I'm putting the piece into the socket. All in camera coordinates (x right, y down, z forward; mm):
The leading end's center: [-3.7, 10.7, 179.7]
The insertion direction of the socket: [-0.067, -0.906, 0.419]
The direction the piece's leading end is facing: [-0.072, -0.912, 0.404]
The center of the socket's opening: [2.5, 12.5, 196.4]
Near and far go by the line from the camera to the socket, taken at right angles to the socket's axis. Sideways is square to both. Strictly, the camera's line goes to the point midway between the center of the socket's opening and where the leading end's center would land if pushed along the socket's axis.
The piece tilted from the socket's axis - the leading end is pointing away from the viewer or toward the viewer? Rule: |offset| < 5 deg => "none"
none
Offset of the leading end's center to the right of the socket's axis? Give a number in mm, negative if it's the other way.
-6.1
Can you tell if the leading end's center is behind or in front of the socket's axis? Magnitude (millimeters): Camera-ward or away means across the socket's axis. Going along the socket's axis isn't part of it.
in front, 16.0 mm
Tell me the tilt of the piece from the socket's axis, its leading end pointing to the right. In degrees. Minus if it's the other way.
0
